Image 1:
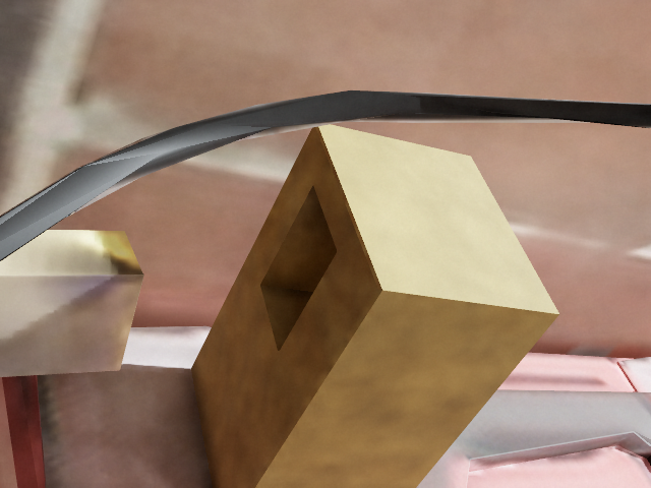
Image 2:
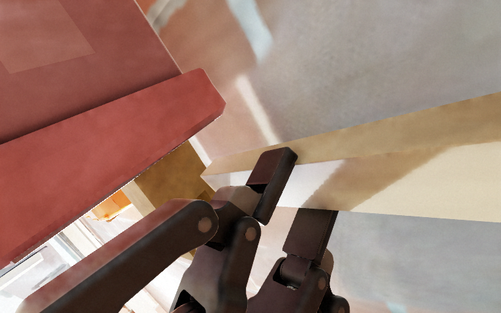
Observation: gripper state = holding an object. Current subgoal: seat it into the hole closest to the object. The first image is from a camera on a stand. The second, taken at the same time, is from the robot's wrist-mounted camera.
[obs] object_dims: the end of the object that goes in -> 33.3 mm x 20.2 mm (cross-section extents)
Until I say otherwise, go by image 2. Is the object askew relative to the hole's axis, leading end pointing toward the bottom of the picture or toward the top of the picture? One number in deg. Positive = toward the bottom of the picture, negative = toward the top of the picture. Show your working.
Leading end at (220, 180)
50 mm back along its center line: (254, 178)
If it were straight, that would be at (261, 176)
The difference has a component of 2.4 px toward the bottom of the picture
At about 1.42 px/mm, that's 2.4 / 1.42 = 1.7 mm
Its rear end leans asin(1.7 / 50) = 2° that way, so its leading end points toward the top of the picture
Final answer: -2
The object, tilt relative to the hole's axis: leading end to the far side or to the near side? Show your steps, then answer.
Leading end at (220, 180)
50 mm back along its center line: (254, 178)
If it were straight, that would be at (261, 176)
The difference has a component of 6.5 px to the near side
At about 1.02 px/mm, that's 6.5 / 1.02 = 6.4 mm
Its rear end leans asin(6.4 / 50) = 7° that way, so its leading end points to the far side
Final answer: far side
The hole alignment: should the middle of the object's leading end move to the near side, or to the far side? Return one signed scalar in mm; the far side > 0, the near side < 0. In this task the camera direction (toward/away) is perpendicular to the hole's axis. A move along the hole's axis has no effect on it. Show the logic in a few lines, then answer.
Image 2: leading end at (220, 180), hole at (206, 213)
Image 1: leading end at (123, 301), hole at (295, 269)
Let g be the gap along the axis, d the offset away from image 2's camera, and s the offset downward in image 2
s ≈ -29.4 mm
In image 2 it looks 8.3 mm out along the axis: 0.54 g + 0.84 d + 0.09 s = 8.3
In image 1 it looks 45.5 mm out along the axis: 0.91 g + 0.06 d - 0.42 s = 45.5
Solving: g = 37.1 mm, d = -10.8 mm
Final answer: 10.8
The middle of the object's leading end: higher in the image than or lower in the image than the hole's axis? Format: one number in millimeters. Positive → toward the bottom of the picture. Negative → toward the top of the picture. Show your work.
Leading end at (220, 180), hole at (206, 213)
Gap along the axis ≈ 37.4 mm
Pushed straight in, it lands at (197, 183)
Its miss has a component of 30.5 px toward the top of the picture
Scale that way ≈ 1.04 px/mm
Offset = 30.5 / 1.04 = 29.3 mm
Final answer: -29.3
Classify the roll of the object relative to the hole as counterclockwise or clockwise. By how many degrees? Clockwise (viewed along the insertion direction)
counterclockwise, 9 degrees
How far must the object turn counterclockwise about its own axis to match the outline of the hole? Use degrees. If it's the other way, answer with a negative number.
-9
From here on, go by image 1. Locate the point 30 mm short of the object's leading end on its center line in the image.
(9, 303)
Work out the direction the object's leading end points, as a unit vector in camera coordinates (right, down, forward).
[0.87, 0.02, 0.50]
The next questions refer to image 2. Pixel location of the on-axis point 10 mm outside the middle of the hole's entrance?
(212, 213)
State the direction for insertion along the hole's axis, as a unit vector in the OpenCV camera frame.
[-0.68, 0.13, 0.72]
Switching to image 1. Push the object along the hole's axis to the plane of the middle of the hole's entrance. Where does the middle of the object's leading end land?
(248, 315)
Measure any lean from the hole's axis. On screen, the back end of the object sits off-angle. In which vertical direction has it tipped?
Down
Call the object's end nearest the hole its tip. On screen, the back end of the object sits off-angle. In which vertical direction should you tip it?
Up
